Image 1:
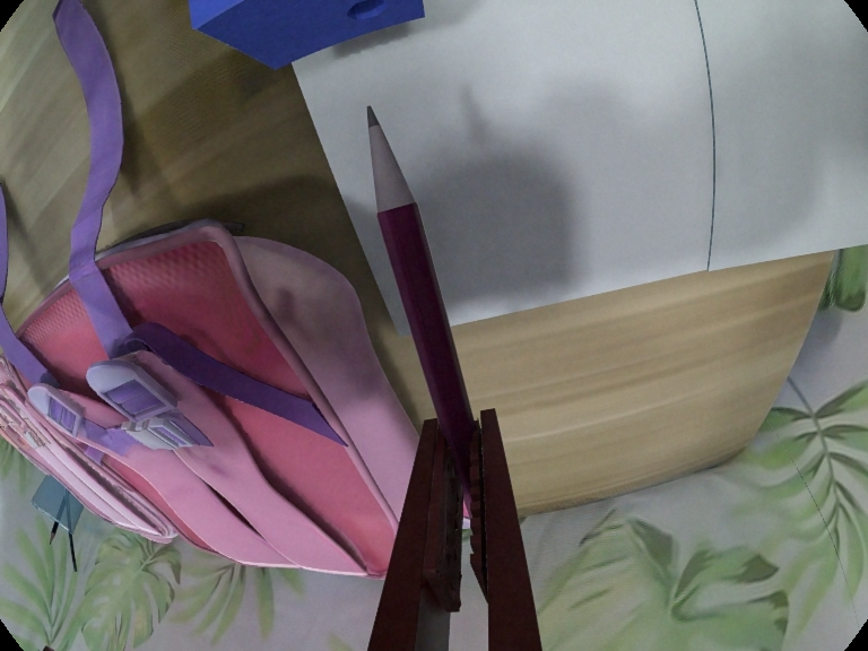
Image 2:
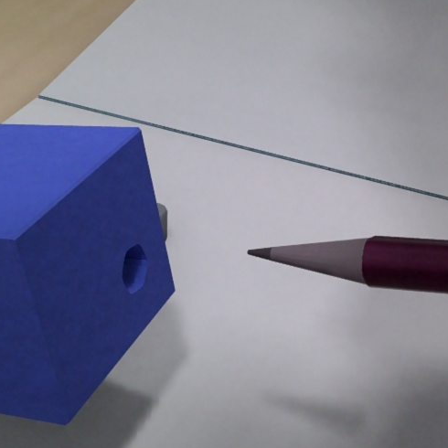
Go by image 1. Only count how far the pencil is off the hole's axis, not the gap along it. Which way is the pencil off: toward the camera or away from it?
Toward the camera, 8 mm.
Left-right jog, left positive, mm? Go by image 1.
-5 mm
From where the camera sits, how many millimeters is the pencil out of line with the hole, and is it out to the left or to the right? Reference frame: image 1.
5 mm, to the left
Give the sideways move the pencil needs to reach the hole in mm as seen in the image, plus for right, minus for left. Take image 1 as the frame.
+5 mm
